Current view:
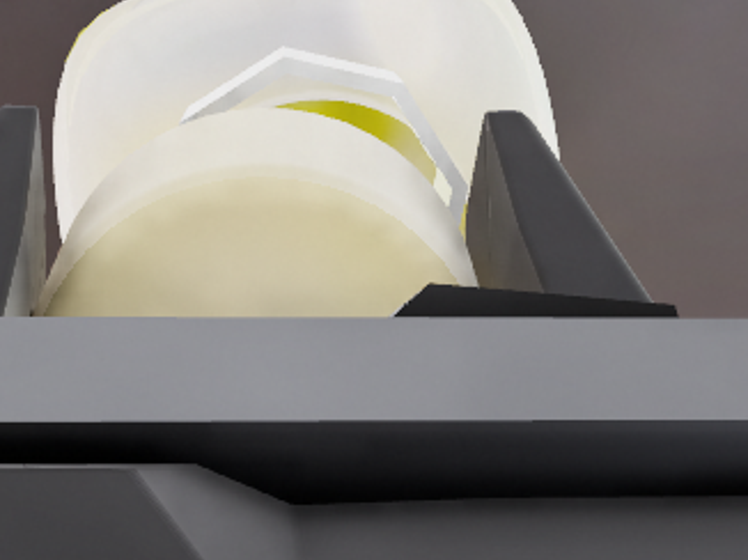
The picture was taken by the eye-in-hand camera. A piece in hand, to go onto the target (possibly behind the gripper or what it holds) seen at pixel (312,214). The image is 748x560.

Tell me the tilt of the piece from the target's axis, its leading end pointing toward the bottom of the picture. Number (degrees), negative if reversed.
-6.5

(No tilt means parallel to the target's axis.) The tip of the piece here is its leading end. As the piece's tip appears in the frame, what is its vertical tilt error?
Tip tilted up

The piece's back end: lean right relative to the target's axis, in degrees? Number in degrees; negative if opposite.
-0.5

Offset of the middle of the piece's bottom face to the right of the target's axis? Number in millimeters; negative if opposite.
-4.4

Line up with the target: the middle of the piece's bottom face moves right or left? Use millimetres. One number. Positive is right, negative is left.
4.4

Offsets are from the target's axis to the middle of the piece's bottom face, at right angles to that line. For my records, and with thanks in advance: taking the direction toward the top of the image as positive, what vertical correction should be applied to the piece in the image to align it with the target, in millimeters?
+5.1 mm
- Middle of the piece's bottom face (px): (264, 320)
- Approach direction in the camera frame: [-0.05, -0.17, 0.98]
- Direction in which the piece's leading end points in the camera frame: [-0.04, -0.28, 0.96]
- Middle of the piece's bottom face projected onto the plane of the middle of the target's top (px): (264, 271)
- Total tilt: 6.5 degrees
